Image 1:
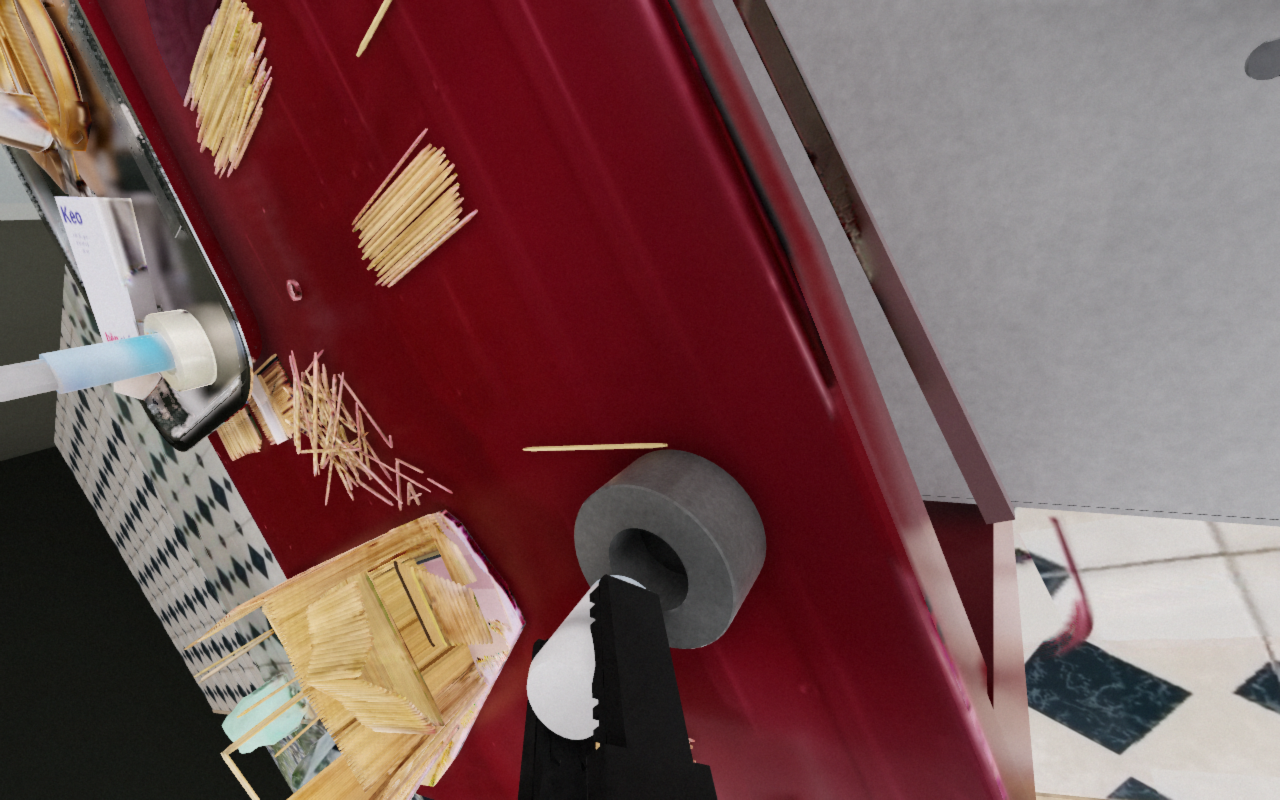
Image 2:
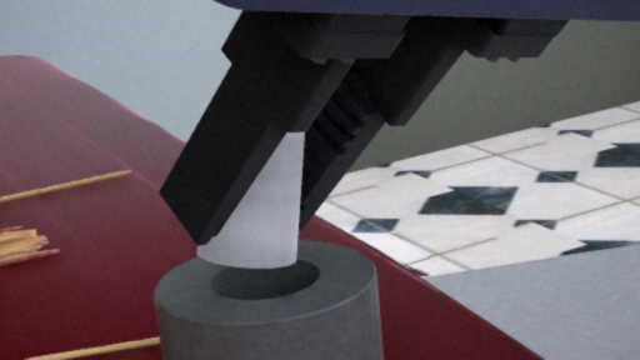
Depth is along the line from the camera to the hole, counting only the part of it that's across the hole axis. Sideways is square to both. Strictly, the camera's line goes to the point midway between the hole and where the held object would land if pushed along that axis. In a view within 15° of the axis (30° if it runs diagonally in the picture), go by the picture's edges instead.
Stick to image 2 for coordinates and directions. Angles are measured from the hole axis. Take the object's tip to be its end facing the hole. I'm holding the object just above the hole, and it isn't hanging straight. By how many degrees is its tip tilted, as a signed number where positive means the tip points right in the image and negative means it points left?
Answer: -11°
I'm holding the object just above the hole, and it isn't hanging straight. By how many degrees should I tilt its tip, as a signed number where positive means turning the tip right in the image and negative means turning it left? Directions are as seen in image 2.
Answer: 11°
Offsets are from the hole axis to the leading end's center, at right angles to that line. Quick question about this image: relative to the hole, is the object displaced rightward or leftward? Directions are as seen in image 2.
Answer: It's displaced leftward.
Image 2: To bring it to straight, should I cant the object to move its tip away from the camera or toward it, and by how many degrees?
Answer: Tip away from the camera, 7°
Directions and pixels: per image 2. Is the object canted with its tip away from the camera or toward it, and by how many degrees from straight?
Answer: Tip toward the camera, 7°
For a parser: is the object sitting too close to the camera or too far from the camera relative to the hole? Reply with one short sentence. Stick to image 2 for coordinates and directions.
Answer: It is too close to the camera.
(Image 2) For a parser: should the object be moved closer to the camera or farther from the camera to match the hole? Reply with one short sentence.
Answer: It should be moved farther from the camera.
